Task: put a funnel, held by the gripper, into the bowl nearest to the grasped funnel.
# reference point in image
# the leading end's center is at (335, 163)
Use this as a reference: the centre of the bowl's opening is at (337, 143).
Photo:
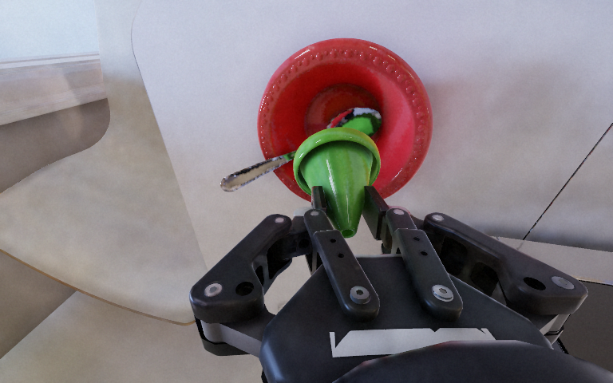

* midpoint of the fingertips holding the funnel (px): (341, 199)
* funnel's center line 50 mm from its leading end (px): (343, 210)
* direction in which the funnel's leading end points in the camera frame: [-0.02, -0.72, 0.69]
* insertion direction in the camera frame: [0.21, -0.55, 0.80]
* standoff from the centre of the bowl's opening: 18 mm
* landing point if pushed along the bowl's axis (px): (337, 154)
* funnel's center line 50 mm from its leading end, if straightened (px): (327, 198)
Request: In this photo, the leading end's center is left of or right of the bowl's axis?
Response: right
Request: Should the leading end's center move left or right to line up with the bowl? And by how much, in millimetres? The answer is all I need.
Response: left, 3 mm
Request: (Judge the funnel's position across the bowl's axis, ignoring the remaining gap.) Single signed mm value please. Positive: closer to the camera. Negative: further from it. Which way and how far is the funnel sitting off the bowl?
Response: -10
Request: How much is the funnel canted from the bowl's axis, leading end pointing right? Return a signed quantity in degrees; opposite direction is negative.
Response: -15
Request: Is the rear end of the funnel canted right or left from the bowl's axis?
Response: right
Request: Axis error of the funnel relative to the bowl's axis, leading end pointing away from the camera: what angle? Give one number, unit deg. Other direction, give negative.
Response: -10
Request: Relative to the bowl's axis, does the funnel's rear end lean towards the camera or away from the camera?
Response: away
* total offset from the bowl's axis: 11 mm
